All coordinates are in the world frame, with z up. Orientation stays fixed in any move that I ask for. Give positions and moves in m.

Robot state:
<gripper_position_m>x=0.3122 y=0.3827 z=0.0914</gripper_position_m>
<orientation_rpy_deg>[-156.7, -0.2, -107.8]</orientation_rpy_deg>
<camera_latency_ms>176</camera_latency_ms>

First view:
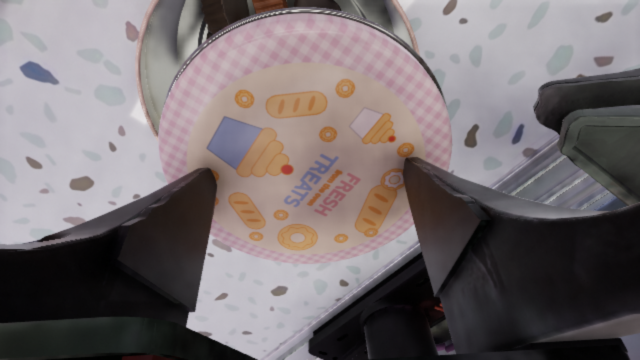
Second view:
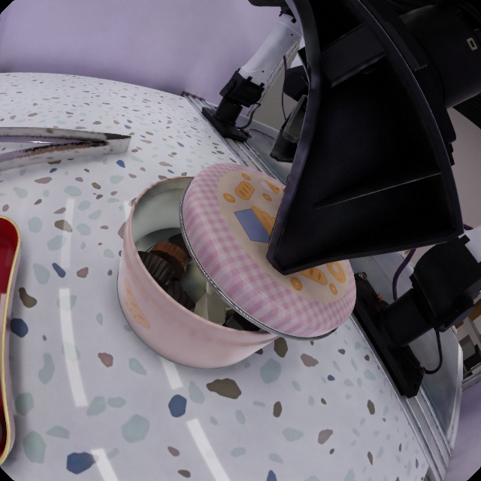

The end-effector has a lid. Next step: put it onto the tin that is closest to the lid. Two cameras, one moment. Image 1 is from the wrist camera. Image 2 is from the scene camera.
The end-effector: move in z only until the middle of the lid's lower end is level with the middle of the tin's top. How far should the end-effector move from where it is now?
x=0.0000 y=0.0000 z=-0.0077
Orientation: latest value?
[-156.7, -0.2, -107.8]
